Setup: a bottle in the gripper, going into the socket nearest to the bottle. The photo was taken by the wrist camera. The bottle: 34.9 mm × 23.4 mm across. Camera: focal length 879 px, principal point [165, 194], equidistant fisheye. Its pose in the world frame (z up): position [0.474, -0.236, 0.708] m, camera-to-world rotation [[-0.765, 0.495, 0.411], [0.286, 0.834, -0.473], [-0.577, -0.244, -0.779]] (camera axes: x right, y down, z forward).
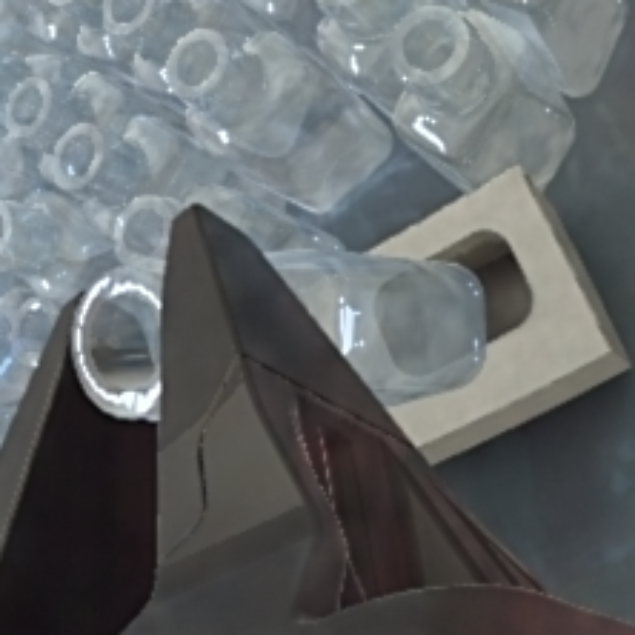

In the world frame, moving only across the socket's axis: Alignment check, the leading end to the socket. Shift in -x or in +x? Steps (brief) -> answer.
Move down in the image ≈ -8.3 mm, along [0.74, 0.68, 0.00]
Move away from the camera ≈ 3.2 mm, along [0.68, -0.74, 0.00]
x: -8.3 × 0.74 + 3.2 × 0.68 = -4.0 mm
So: -x
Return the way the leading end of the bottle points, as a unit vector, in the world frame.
[-0.11, -0.10, -0.99]
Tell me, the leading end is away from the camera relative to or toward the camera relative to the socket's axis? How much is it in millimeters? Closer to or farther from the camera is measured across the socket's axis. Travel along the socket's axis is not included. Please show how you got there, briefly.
Leading end at [404, 327], socket at [451, 303]
Gap along the axis ≈ 30.3 mm
Pushed straight in, it lands at [450, 342]
Its miss has a component of 13.5 px toward the camera
Scale that way ≈ 4.15 px/mm
Offset = 13.5 / 4.15 = 3.3 mm
So: toward, 3.3 mm
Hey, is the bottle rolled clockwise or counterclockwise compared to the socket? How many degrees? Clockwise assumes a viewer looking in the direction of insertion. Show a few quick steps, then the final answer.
Across its leading end, its midline runs from [403, 269] to [405, 385]
Matched to the socket, that would run from [380, 276] to [428, 380]
So it's rolled about 26° clockwise
So: clockwise, 26°
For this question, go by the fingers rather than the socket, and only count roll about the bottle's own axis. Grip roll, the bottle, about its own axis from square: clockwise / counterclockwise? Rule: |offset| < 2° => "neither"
clockwise
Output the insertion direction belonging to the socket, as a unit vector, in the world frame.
[0.00, 0.00, -1.00]
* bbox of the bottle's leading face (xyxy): [327, 266, 487, 385]
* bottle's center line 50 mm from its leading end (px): [267, 336]
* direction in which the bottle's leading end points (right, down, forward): [0.63, 0.10, 0.77]
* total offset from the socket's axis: 8.9 mm
